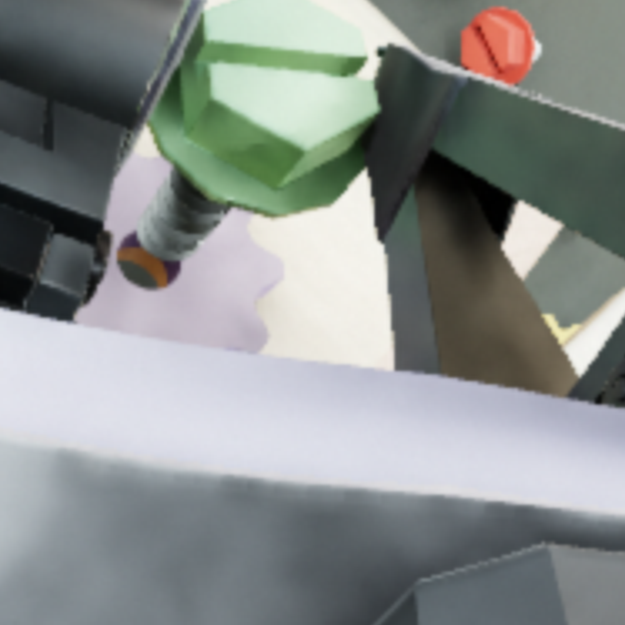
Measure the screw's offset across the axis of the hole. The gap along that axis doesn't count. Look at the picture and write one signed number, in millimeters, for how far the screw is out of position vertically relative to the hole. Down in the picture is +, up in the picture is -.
-2.7 mm
